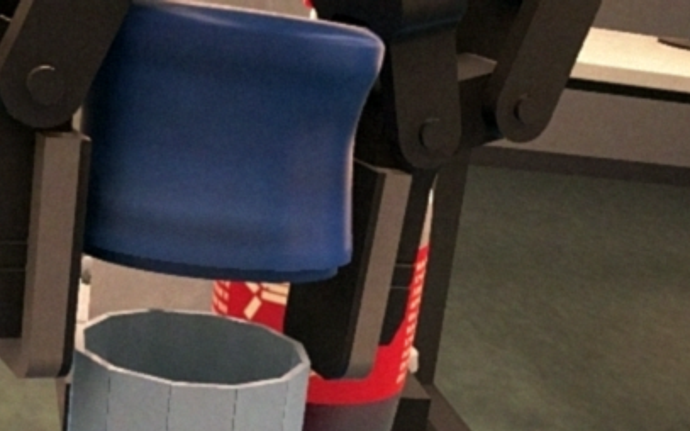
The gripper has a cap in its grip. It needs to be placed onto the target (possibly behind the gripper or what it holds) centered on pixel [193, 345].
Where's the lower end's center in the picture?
(208, 256)

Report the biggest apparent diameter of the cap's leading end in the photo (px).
262 px

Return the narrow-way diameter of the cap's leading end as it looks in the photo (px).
42 px

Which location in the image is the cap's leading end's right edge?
(336, 270)

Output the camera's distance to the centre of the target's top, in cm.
23.9 cm

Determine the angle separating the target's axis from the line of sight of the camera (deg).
71.0°

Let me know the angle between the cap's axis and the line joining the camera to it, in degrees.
80.7°

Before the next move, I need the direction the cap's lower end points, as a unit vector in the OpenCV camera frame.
[-0.13, 0.96, 0.24]

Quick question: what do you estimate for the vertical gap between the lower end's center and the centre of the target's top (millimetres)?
16.0 mm

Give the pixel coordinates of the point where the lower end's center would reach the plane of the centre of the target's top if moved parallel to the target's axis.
(199, 350)

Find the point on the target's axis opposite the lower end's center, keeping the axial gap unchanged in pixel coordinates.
(202, 252)

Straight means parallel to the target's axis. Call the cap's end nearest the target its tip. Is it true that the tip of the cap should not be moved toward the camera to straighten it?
Yes

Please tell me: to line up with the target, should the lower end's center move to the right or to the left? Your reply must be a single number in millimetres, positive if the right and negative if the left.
-1.0

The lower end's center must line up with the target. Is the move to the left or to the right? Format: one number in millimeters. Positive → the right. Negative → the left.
-1.0
